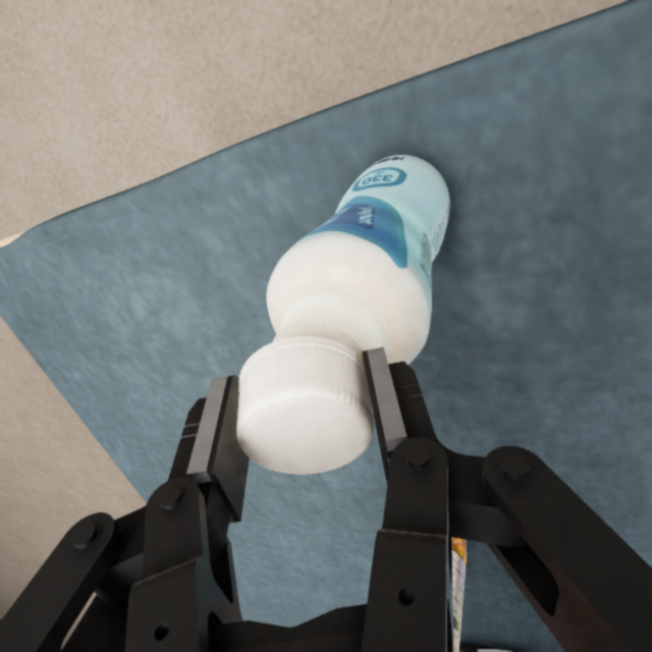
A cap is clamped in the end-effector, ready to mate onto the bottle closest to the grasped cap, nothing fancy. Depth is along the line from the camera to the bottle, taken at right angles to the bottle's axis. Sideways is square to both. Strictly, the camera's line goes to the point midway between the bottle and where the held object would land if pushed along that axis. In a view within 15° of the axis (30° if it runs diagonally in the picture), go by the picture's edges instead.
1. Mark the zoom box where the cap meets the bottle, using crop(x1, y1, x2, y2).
crop(190, 250, 440, 500)
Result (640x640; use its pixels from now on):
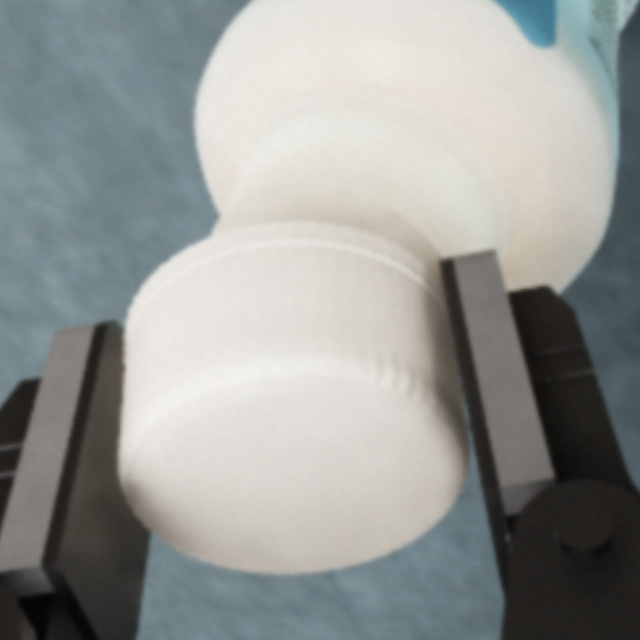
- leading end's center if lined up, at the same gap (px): (304, 344)

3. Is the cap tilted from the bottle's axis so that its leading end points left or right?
left

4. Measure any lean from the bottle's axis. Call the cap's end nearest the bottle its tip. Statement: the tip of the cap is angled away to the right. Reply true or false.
false
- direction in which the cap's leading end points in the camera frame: [-0.07, -0.66, 0.75]
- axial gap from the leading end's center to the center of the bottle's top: 9.9 mm
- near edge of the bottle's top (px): (379, 200)
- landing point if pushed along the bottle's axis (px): (317, 290)
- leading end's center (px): (291, 340)
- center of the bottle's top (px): (329, 294)

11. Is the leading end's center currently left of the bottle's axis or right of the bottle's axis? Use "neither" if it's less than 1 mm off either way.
left
